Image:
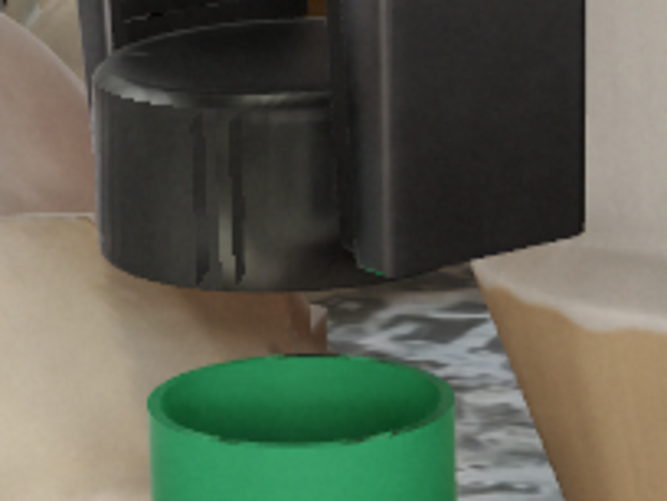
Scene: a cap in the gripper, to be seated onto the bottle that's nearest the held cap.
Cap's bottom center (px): [291, 239]
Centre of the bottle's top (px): [299, 398]
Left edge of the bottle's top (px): [144, 402]
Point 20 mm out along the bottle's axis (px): [292, 187]
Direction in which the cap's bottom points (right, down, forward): [0.08, 0.96, 0.25]
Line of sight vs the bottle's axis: 72.2 degrees

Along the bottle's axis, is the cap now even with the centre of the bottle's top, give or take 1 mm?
No
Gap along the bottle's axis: 14 mm
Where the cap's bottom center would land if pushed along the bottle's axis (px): [296, 381]
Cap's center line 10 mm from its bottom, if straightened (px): [288, 133]

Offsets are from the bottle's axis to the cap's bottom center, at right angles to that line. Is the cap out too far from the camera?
Yes

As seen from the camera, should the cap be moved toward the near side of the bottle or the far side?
near

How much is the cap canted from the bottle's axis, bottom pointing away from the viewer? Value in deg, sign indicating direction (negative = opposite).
0.2
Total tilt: 0.5 degrees
